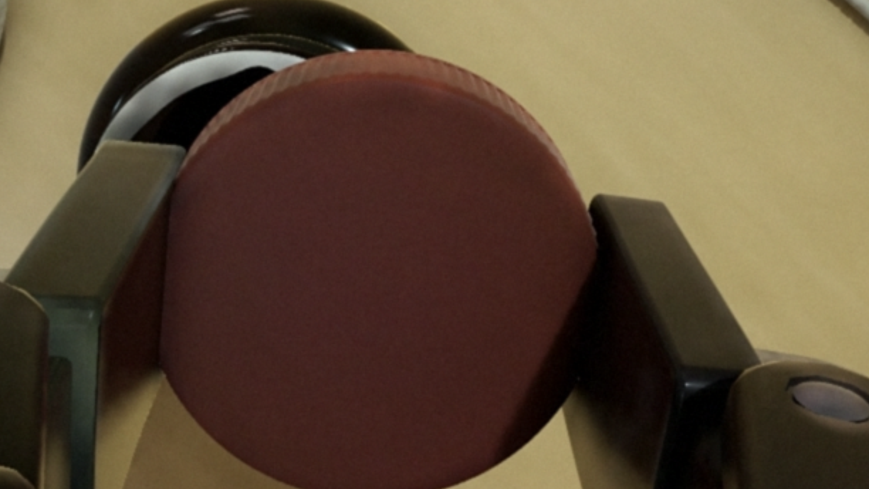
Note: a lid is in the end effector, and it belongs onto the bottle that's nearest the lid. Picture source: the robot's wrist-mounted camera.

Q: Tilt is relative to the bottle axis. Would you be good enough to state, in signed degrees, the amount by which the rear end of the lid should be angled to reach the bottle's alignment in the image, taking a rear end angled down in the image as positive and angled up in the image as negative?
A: -9°
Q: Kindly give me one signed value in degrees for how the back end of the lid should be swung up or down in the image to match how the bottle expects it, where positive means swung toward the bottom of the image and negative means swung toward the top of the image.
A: -9°
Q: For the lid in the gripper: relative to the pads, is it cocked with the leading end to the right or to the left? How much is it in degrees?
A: 0 degrees
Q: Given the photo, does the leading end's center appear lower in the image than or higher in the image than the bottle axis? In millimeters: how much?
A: 2 mm lower
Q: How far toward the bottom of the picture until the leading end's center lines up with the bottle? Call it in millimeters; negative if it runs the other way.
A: -2
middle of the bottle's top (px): [254, 224]
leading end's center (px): [375, 259]
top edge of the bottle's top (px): [250, 48]
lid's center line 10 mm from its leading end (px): [375, 299]
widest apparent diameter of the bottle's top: 349 px
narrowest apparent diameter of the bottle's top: 335 px
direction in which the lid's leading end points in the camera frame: [-0.05, -0.31, 0.95]
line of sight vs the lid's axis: 21 degrees
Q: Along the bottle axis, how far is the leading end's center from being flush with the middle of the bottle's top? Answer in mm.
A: Unclear when looking along the axis: probably 2 to 15 mm. A look from the side would help.
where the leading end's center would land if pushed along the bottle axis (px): [376, 246]
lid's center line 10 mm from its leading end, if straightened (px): [375, 282]
